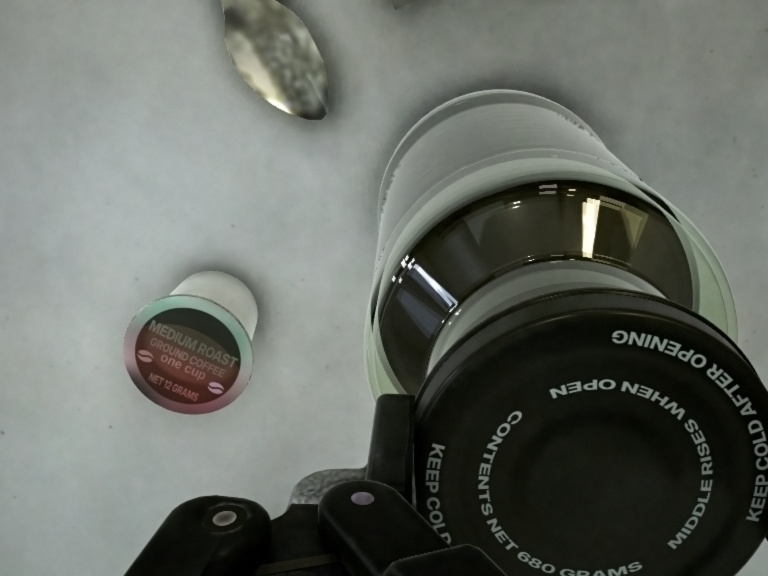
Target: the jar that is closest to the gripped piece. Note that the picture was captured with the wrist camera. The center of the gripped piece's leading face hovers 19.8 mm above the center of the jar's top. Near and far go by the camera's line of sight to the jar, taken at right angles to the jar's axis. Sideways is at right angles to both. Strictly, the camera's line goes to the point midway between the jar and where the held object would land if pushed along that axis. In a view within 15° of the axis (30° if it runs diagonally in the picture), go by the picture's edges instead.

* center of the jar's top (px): [571, 416]
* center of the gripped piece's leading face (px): [584, 456]
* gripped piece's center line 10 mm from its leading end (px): [595, 486]
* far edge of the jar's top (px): [612, 531]
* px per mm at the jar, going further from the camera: 4.2
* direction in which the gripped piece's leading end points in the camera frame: [0.04, -0.34, 0.94]
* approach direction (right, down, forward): [0.03, -0.35, 0.94]
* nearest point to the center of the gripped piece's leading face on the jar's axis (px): [590, 468]
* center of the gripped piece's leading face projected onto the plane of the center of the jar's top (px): [566, 405]
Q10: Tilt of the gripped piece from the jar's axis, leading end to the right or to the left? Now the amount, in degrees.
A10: 0°
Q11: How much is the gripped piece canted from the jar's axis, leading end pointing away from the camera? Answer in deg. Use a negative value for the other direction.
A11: 1
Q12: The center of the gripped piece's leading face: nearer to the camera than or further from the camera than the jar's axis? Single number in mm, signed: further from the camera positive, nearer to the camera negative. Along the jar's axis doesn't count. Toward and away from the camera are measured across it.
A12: -2.9
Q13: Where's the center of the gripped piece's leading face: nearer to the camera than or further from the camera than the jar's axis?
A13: nearer
